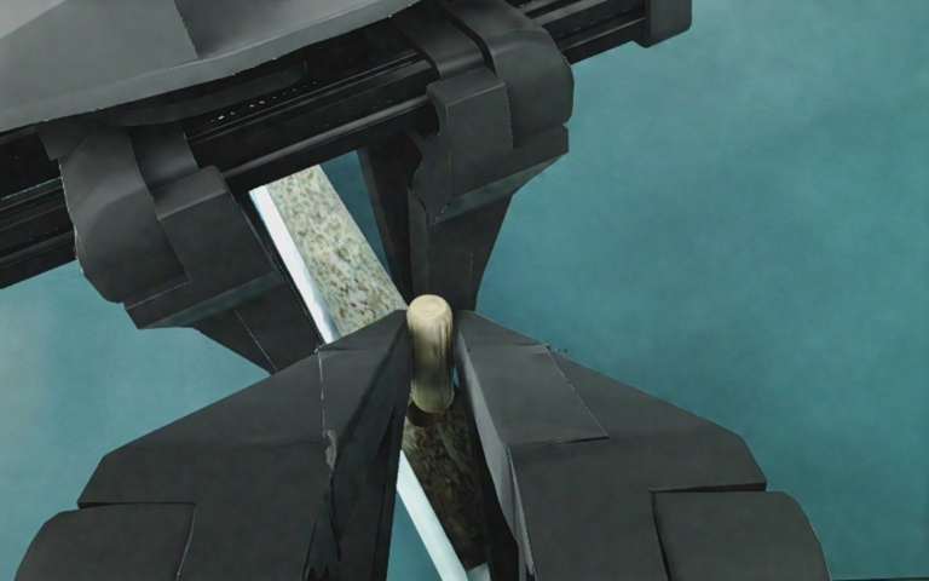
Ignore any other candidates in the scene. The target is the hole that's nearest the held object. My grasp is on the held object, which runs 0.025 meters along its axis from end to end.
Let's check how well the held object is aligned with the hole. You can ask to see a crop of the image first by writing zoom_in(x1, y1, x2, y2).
zoom_in(330, 260, 550, 480)
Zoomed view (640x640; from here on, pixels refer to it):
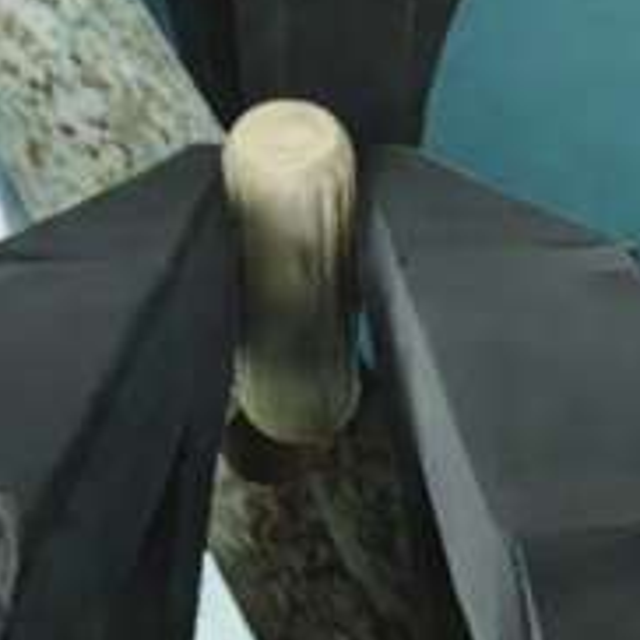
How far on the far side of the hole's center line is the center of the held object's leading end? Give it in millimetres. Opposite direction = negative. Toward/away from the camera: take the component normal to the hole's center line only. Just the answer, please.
0.1
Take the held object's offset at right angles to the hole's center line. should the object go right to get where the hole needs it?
no
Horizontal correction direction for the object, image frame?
left
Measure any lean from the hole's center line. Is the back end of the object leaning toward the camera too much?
No
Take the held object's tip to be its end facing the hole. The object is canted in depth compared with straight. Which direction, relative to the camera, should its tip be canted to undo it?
Away from the camera
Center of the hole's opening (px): (279, 433)
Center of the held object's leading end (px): (299, 411)
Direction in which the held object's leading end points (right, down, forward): [0.01, 0.77, 0.64]
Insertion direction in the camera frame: [0.15, 0.71, 0.69]
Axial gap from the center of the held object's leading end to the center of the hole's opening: 1.4 mm
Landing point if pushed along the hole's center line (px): (303, 425)
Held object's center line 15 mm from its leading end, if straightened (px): (259, 261)
